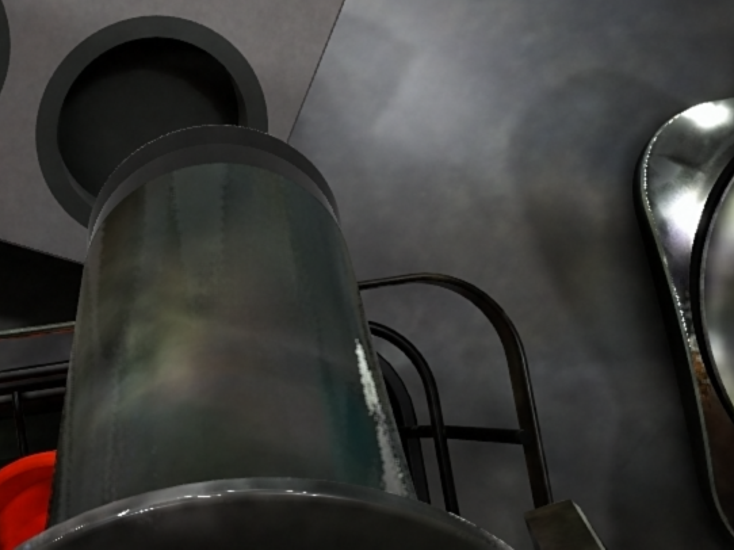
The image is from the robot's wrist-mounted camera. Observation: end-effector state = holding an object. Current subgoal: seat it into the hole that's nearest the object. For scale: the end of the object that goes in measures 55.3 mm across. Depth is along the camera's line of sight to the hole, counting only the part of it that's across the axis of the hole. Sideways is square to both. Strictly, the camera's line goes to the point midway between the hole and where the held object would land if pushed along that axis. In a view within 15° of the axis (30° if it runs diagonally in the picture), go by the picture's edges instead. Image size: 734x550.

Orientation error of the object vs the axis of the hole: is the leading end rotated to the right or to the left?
right

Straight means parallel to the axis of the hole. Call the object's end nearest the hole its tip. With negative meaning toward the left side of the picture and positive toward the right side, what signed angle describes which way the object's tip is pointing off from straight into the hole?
+11°

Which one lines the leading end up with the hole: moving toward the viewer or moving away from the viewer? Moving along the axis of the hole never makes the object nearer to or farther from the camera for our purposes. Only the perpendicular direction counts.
toward

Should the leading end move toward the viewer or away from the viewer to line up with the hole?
toward

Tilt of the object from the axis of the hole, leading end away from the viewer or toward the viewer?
toward

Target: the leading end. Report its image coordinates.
(214, 240)

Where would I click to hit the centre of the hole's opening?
(153, 133)

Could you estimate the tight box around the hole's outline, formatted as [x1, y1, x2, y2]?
[57, 37, 247, 225]

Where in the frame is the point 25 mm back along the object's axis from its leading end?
(218, 304)

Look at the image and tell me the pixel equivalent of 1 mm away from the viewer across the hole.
3.4

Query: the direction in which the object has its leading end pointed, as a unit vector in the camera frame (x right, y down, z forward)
[-0.04, -0.43, 0.90]

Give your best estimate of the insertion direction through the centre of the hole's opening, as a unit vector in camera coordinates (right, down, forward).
[-0.19, -0.27, 0.94]

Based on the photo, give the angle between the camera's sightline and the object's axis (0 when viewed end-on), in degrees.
30°

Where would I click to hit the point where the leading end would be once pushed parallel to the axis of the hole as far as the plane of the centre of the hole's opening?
(162, 141)
